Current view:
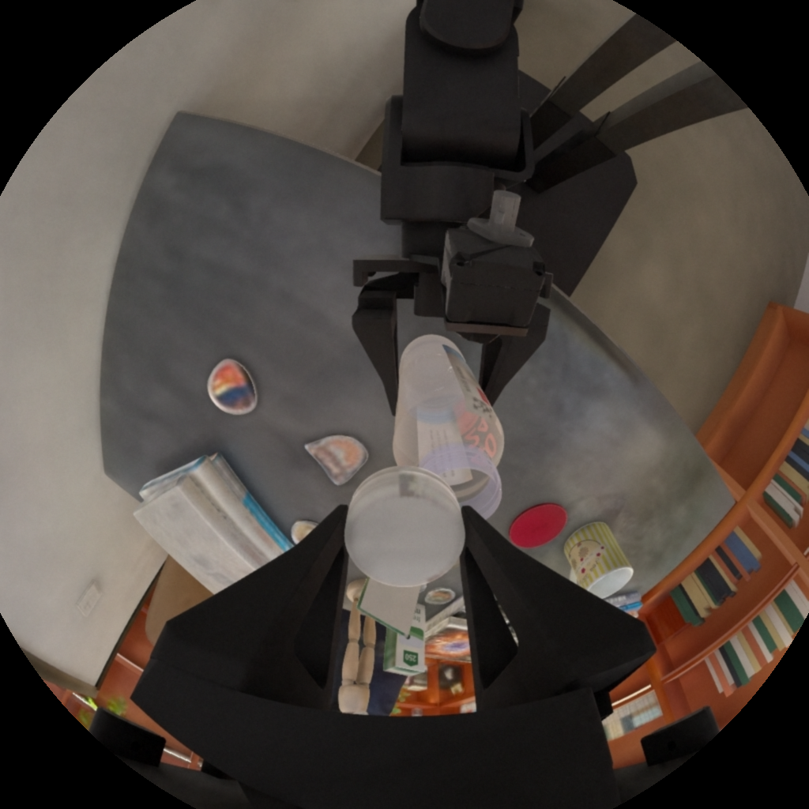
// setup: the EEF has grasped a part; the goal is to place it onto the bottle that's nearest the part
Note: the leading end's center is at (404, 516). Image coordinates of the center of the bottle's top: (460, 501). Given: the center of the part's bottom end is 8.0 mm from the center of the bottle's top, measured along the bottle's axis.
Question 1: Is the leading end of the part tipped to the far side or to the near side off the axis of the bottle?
Far side

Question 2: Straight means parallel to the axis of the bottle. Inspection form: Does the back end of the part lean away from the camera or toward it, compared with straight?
The back end leans 17.5° toward the camera.

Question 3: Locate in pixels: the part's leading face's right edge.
(459, 510)

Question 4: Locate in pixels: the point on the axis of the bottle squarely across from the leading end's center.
(462, 514)

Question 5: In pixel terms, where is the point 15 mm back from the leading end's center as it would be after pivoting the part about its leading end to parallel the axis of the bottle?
(403, 545)

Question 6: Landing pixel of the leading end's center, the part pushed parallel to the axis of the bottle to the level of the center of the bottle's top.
(404, 502)

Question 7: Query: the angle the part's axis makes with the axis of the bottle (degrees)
17.8
